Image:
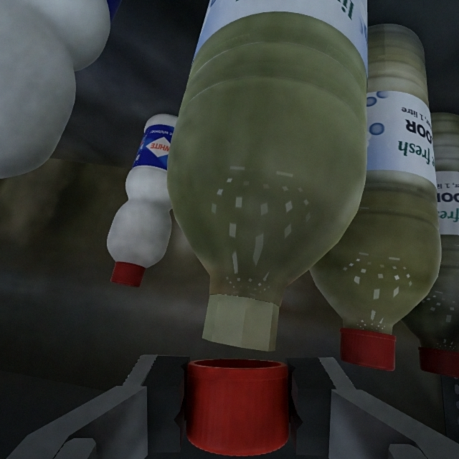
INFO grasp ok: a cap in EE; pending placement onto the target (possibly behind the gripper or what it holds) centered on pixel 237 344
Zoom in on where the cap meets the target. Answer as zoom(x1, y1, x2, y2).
zoom(150, 299, 310, 459)
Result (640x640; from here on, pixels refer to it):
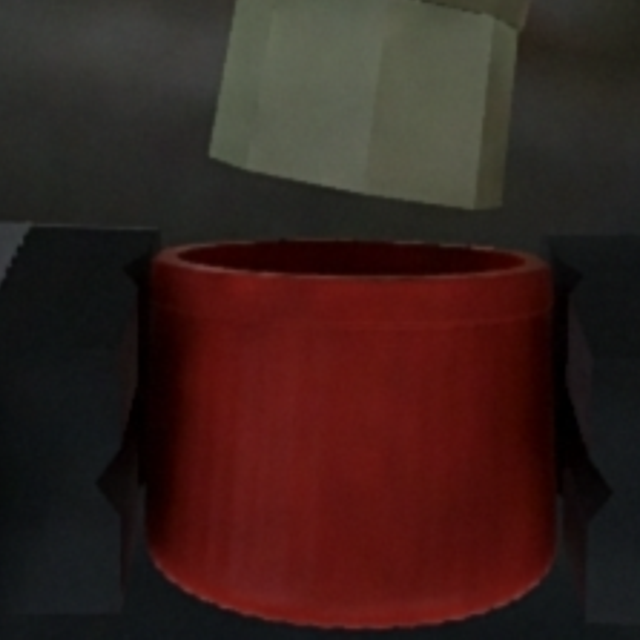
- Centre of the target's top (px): [352, 181]
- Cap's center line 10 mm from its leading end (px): [350, 405]
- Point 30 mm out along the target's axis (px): [292, 596]
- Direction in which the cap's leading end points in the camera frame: [0.01, -0.93, 0.36]
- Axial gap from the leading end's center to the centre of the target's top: 4.8 mm
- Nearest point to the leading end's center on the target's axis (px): [343, 241]
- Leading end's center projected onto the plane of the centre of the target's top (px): [359, 189]
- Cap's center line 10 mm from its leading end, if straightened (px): [329, 402]
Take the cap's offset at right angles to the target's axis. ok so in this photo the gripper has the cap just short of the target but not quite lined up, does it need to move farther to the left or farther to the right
farther to the left
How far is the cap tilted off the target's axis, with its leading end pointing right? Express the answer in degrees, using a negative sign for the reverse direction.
-9
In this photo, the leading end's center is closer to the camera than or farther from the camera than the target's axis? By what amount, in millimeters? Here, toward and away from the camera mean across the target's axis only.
Unclear from this view: somewhere between 22.0 mm closer and 3.0 mm closer. I'd look again from closer, or from another side.
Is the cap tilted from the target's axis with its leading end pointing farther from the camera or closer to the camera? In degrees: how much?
1° farther
